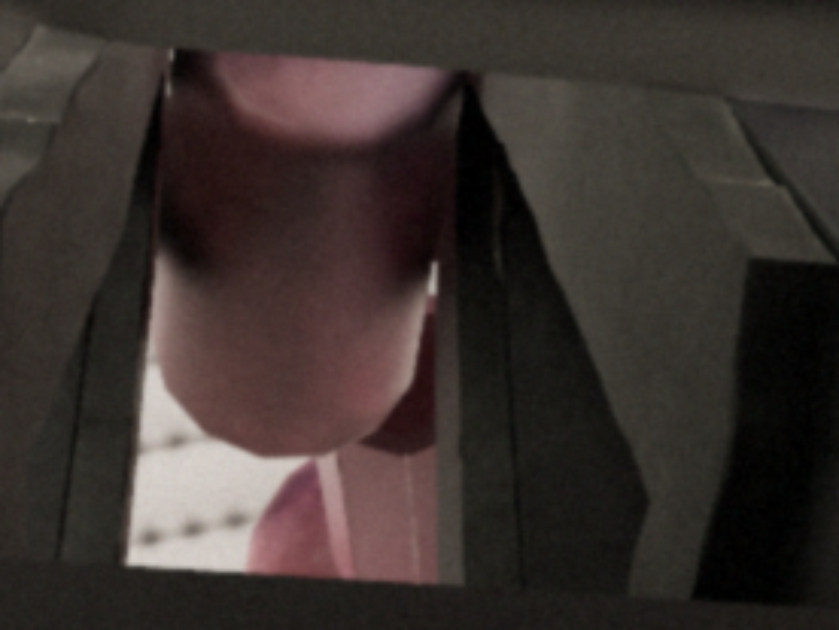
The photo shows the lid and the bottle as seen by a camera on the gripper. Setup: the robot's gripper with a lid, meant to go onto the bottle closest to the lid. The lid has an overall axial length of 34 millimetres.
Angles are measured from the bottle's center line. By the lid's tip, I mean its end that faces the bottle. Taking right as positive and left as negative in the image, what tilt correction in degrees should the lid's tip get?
8.2°
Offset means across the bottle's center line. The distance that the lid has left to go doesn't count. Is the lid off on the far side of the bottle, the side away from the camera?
No
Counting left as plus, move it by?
-6.8 mm
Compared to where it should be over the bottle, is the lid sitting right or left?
left
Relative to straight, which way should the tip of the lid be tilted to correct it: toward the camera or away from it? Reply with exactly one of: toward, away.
toward
